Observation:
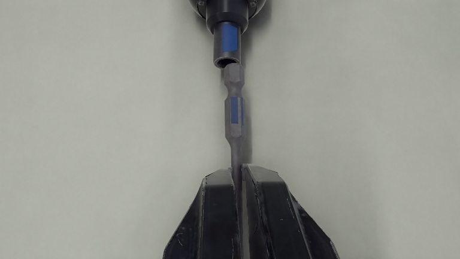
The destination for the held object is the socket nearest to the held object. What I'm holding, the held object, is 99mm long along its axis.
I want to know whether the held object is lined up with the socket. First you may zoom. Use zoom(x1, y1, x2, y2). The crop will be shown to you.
zoom(160, 0, 320, 160)
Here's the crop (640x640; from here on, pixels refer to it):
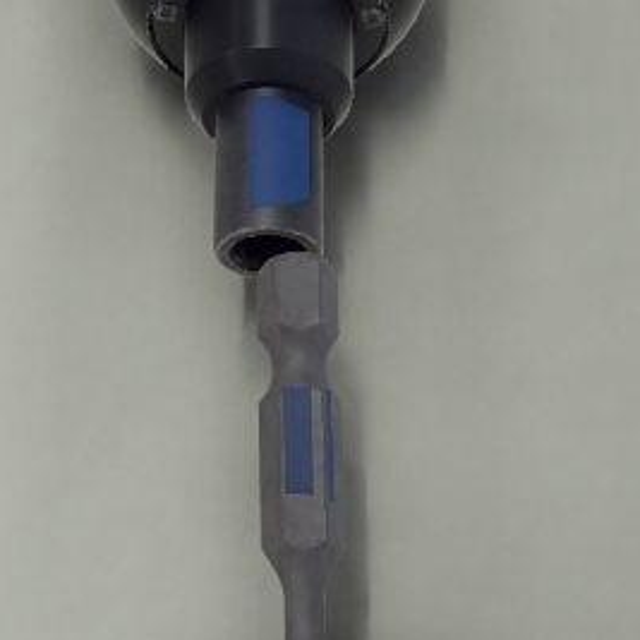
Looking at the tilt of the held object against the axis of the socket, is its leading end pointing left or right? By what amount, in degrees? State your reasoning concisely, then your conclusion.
Leading end at (296, 263)
20 mm back along its center line: (301, 486)
If it were straight, that would be at (297, 481)
The difference has a component of 4.5 px right
At about 11.94 px/mm, that's 4.5 / 11.94 = 0.4 mm
Its tail end leans asin(0.4 / 20) = 1° that way, so its leading end points left
=> left, 1 degree
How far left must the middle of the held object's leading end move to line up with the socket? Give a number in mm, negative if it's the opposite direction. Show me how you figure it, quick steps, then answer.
Leading end at (296, 263), socket at (268, 254)
Gap along the axis ≈ 4.6 mm
Pushed straight in, it lands at (296, 216)
Its miss has a component of 27.5 px right
Scale that way ≈ 10.97 px/mm
Offset = 27.5 / 10.97 = 2.5 mm
=> +2.5
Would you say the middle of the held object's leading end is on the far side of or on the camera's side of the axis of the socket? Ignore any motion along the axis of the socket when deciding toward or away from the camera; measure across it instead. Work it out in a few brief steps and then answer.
Leading end at (296, 263), socket at (268, 254)
Gap along the axis ≈ 4.6 mm
Pushed straight in, it lands at (296, 216)
Its miss has a component of 38.1 px towards the camera
Scale that way ≈ 5.37 px/mm
Offset = 38.1 / 5.37 = 7.1 mm
=> camera's side
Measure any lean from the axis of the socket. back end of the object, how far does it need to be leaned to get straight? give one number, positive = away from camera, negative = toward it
-4°
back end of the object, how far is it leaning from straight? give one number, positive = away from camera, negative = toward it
+4°
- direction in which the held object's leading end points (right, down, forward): [-0.02, -0.98, 0.21]
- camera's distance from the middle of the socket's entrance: 12.5 cm
